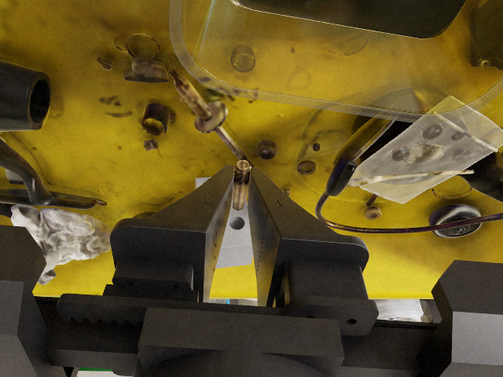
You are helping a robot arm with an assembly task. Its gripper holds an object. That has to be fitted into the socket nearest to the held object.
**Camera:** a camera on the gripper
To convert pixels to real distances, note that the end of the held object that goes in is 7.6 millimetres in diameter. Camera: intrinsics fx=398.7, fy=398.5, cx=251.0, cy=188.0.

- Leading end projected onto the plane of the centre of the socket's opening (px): x=236, y=218
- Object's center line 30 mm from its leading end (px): x=242, y=168
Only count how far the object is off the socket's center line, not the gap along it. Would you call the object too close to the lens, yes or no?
No
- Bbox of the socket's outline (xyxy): [229, 216, 244, 229]
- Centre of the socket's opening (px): x=237, y=223
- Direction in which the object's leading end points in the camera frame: [-0.10, 0.60, 0.80]
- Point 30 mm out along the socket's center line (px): x=240, y=189
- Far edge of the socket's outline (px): x=237, y=216
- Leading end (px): x=238, y=205
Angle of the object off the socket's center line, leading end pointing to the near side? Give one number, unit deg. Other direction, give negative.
-1
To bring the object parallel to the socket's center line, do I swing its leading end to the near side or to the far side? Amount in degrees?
Near side, 1°
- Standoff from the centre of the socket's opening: 12 mm
